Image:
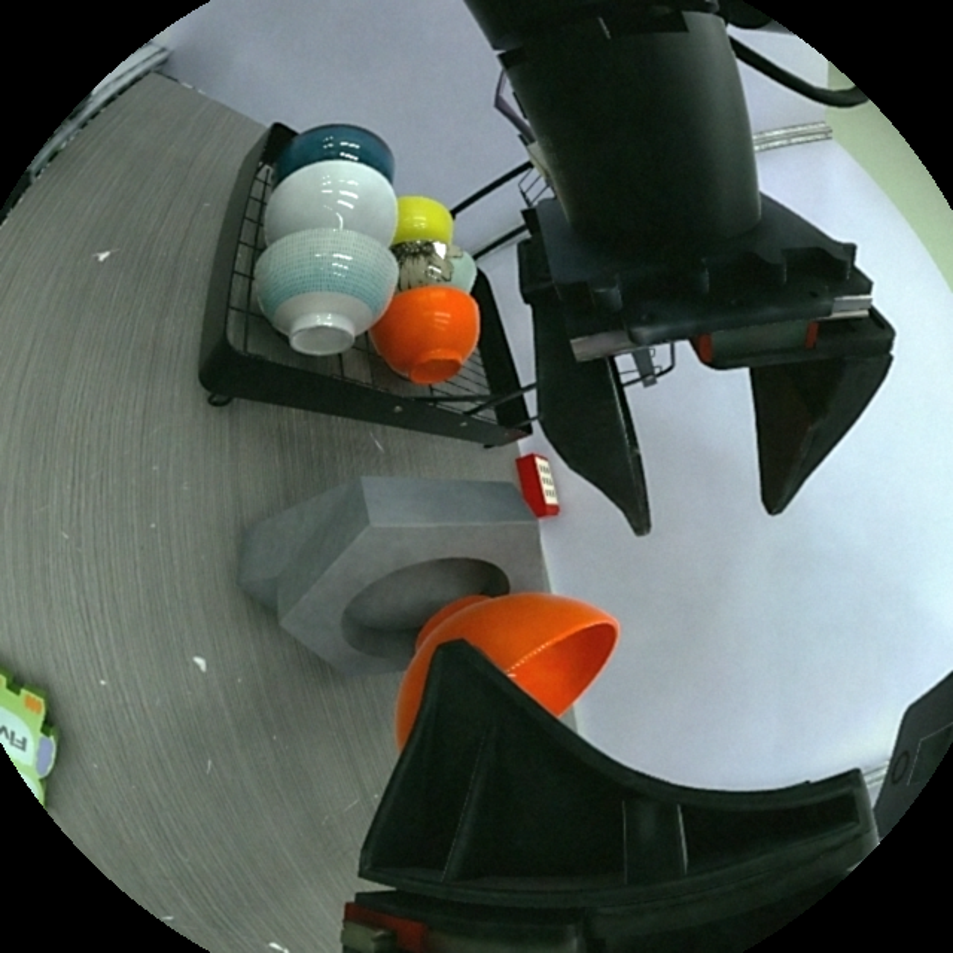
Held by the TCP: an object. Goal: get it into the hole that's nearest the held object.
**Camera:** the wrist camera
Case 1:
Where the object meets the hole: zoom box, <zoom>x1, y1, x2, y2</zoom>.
<zoom>260, 410, 580, 730</zoom>
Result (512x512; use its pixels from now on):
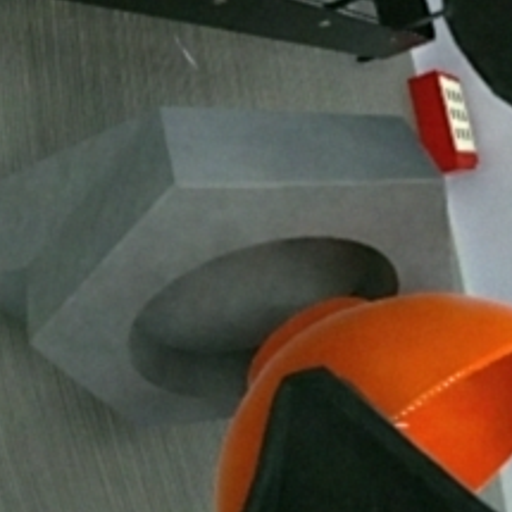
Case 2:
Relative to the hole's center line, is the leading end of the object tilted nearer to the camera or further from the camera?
Further
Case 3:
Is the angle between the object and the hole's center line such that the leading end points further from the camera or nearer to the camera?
Further
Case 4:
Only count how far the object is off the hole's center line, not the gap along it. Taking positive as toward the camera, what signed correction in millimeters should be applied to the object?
+12.3 mm
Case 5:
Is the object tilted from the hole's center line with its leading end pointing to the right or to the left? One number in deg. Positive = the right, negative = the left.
-13
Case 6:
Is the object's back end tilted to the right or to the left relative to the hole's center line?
Right
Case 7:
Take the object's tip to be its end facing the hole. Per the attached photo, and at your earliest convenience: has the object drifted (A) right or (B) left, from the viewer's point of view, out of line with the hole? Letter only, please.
A
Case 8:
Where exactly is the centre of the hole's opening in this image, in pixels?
(268, 331)
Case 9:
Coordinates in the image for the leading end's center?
(314, 352)
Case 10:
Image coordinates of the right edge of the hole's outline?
(399, 283)
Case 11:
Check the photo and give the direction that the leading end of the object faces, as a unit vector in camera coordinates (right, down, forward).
[-0.54, -0.44, 0.72]
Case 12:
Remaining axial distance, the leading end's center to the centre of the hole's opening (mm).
6.2 mm
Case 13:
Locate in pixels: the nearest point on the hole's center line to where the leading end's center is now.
(274, 347)
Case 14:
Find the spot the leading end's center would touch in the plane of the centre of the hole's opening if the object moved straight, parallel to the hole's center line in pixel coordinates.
(308, 337)
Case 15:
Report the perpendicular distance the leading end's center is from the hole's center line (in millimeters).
16.6
